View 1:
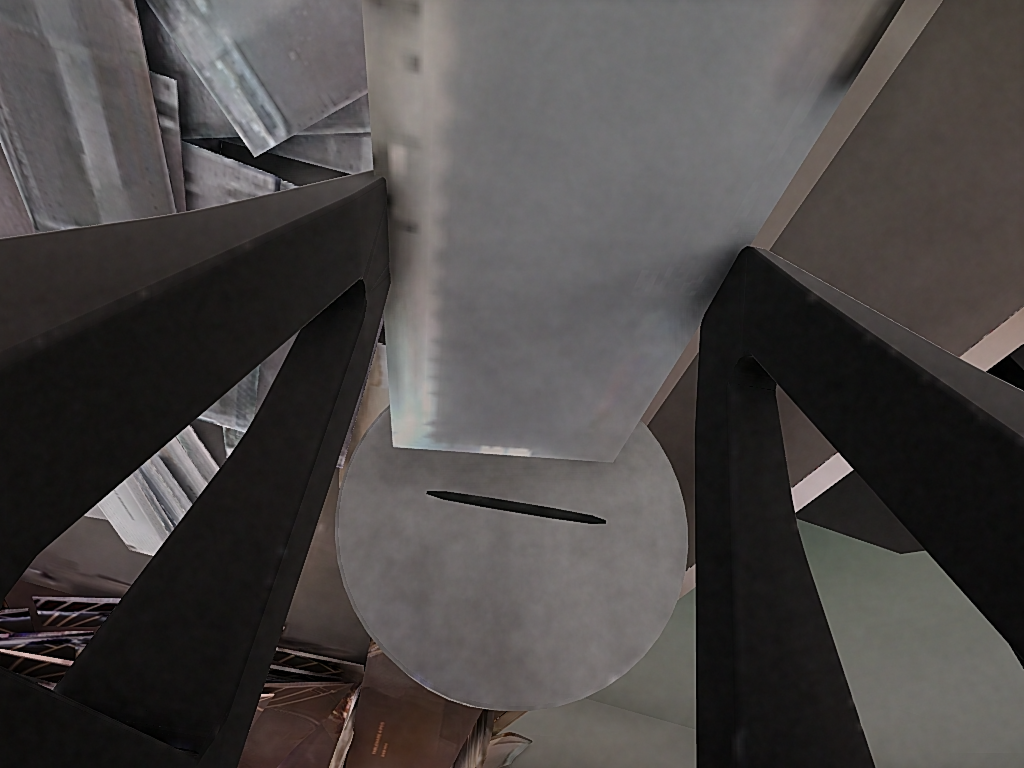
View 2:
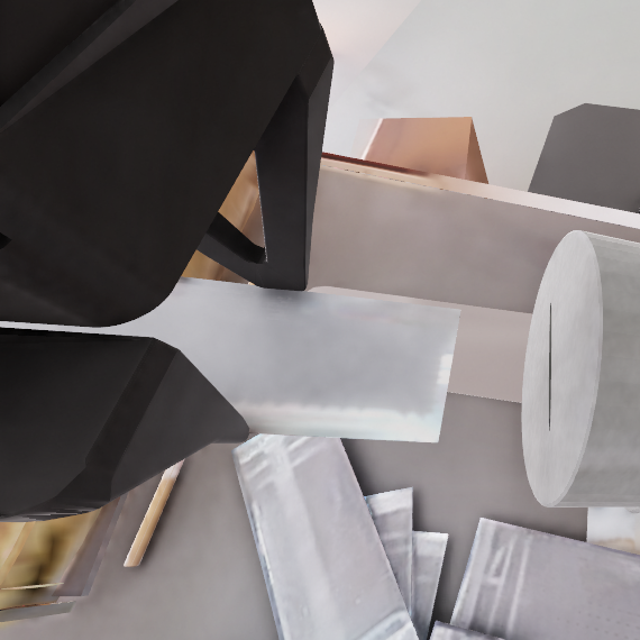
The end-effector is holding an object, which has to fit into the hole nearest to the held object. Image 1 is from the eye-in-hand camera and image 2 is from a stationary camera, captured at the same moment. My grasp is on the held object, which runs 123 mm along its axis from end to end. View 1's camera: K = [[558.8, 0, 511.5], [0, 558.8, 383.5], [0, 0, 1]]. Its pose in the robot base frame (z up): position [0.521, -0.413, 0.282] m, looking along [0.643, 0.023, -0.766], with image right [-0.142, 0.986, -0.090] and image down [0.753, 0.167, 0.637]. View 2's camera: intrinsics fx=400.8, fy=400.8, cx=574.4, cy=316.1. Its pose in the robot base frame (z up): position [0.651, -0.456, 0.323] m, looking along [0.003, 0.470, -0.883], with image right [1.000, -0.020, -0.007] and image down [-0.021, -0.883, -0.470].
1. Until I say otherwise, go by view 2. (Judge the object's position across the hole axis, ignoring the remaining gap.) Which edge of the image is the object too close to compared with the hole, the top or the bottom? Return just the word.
bottom

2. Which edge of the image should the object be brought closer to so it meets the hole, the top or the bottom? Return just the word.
top

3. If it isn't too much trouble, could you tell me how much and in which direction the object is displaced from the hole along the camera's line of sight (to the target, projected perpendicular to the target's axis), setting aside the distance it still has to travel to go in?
2.0 mm toward the camera

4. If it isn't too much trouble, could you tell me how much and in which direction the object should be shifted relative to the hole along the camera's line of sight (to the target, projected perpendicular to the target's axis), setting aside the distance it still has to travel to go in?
2.0 mm away from the camera

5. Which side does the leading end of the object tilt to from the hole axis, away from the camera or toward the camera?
Toward

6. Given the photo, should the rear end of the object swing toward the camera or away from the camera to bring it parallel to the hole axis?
Toward

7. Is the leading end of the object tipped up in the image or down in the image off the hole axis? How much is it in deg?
Up, 1°

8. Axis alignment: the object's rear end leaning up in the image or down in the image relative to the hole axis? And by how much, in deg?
Down, 1°
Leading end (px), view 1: [505, 453]
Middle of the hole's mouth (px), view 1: [516, 507]
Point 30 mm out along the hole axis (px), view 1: [531, 466]
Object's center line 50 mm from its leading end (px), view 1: [550, 292]
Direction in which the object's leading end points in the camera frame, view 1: [-0.14, 0.57, 0.81]
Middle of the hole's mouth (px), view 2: [550, 361]
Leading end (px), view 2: [450, 369]
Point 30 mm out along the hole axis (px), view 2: [464, 352]
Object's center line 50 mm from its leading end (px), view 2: [278, 354]
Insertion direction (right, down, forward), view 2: [0.94, 0.14, 0.30]
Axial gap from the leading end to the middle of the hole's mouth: 33.6 mm
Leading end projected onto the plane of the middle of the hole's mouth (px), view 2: [549, 378]
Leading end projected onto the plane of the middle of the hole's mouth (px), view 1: [493, 502]
